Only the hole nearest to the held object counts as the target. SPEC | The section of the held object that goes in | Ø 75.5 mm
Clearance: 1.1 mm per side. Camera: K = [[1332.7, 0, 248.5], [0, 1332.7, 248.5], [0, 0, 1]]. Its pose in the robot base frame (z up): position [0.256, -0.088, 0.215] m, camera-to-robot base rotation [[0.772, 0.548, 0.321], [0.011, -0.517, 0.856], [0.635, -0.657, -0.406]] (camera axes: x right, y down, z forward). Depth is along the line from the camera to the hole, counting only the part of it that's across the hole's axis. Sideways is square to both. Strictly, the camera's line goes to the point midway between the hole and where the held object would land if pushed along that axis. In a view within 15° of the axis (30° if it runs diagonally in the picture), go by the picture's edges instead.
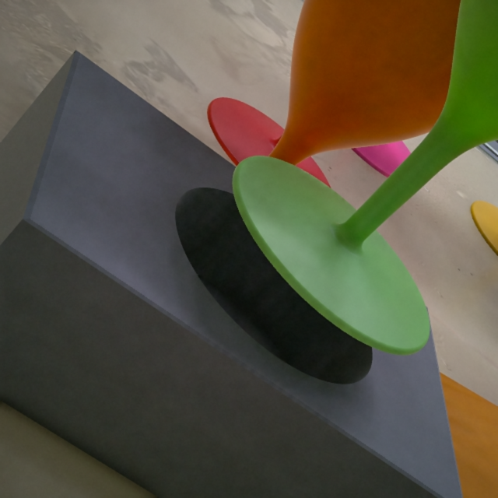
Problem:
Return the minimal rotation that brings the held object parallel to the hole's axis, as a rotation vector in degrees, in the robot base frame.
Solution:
[0, 0, 0]

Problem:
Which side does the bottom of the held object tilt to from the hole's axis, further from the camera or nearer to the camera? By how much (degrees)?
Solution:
0°

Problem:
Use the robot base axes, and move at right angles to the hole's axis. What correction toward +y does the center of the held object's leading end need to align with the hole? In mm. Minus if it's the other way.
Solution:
+7.6

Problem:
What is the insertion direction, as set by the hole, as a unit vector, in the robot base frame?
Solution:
[0.00, 0.00, -1.00]

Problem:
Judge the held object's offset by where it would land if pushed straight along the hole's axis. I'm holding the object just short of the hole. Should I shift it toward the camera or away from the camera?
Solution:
I should shift it away from the camera.
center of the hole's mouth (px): [276, 282]
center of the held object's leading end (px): [331, 254]
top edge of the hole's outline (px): [186, 191]
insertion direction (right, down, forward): [-0.64, 0.66, 0.41]
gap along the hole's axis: 21.1 mm
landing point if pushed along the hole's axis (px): [284, 301]
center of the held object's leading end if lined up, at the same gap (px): [322, 236]
